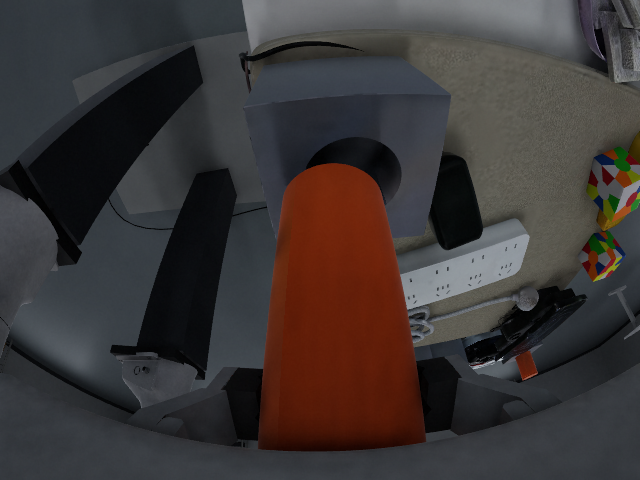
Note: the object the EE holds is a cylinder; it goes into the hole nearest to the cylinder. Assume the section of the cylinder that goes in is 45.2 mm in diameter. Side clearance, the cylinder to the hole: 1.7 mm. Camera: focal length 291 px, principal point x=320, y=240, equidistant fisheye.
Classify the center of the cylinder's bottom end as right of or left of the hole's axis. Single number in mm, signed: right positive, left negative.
-11.8
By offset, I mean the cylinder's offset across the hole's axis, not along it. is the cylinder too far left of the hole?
yes
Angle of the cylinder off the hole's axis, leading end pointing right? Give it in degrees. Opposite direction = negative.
+4
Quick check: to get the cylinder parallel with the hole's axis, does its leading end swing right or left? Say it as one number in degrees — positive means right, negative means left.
-4
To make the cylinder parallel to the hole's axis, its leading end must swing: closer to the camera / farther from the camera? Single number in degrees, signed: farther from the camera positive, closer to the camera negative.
0
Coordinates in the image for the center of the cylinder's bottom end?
x=332, y=204
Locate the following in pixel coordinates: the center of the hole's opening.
x=353, y=181
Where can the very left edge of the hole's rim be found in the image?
x=304, y=191
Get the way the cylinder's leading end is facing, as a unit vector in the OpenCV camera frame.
[0.00, -0.74, 0.68]
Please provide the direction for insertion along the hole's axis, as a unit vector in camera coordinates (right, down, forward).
[-0.07, -0.72, 0.69]
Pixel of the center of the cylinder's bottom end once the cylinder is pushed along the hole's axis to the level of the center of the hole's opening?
x=329, y=185
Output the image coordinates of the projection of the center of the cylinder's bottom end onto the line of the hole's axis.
x=358, y=200
